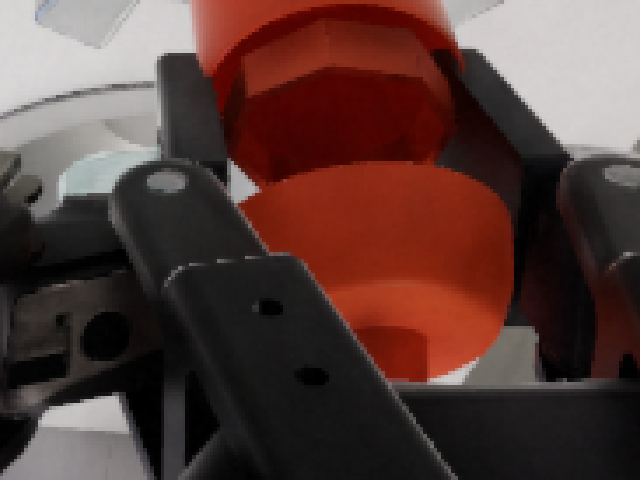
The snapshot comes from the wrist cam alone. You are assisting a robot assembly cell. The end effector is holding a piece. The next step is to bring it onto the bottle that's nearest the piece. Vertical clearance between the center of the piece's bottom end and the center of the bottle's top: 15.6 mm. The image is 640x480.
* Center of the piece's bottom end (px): (355, 242)
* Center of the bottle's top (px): (339, 140)
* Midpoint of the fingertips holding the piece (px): (311, 109)
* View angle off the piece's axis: 61 degrees
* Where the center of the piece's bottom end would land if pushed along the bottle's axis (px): (339, 139)
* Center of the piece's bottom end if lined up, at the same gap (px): (355, 243)
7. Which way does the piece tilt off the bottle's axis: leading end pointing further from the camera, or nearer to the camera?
Nearer
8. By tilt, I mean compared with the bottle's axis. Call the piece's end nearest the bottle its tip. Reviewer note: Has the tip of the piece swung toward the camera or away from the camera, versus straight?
The tip has swung 4° toward the camera.
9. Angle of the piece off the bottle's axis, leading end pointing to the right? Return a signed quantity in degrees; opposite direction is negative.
-1
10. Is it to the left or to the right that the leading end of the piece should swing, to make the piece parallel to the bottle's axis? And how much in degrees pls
1 degree right
